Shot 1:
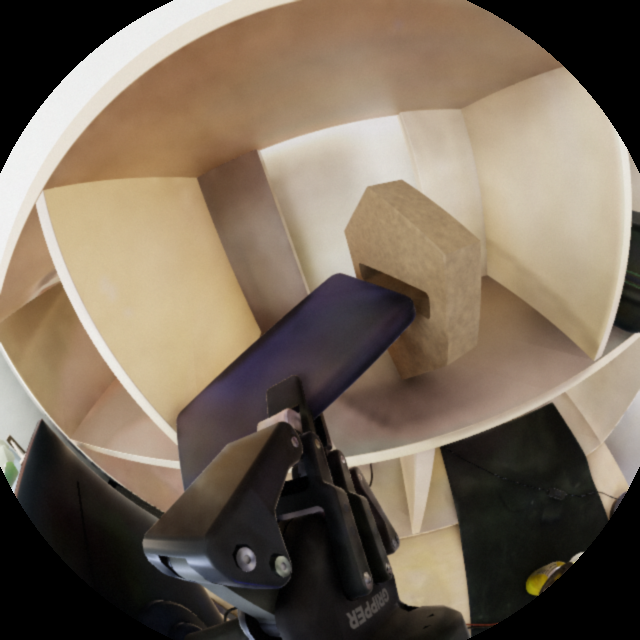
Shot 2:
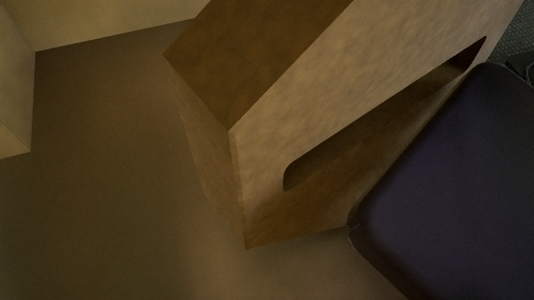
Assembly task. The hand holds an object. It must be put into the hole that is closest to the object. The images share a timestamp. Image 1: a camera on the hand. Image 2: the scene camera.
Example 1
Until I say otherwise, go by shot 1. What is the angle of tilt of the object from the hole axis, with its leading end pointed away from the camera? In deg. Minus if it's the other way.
3.2
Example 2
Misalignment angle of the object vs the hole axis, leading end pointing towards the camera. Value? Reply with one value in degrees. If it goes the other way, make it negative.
-3.2
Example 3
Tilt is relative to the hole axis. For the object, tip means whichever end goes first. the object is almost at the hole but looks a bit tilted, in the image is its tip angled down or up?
its tip is angled up.
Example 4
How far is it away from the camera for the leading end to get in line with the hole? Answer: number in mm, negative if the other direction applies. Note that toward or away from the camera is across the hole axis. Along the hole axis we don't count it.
-0.3
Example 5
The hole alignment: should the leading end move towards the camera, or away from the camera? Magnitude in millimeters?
towards, 0.3 mm
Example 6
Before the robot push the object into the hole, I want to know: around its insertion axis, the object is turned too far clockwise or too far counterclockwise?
Too far clockwise
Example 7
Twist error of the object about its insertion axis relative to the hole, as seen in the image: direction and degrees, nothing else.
clockwise 3.8°
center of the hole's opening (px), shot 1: [388, 284]
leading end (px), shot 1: [373, 287]
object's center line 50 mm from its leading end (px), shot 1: [319, 336]
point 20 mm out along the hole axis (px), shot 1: [363, 295]
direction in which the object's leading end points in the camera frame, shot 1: [0.73, -0.66, 0.17]
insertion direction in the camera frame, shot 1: [0.91, -0.39, 0.13]
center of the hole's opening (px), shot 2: [392, 108]
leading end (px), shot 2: [418, 129]
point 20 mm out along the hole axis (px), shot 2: [442, 150]
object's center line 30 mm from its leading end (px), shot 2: [499, 198]
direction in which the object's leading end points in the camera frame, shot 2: [-0.72, -0.68, 0.15]
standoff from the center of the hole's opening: 11.3 mm
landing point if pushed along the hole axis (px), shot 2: [390, 106]
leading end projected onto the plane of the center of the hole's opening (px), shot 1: [386, 281]
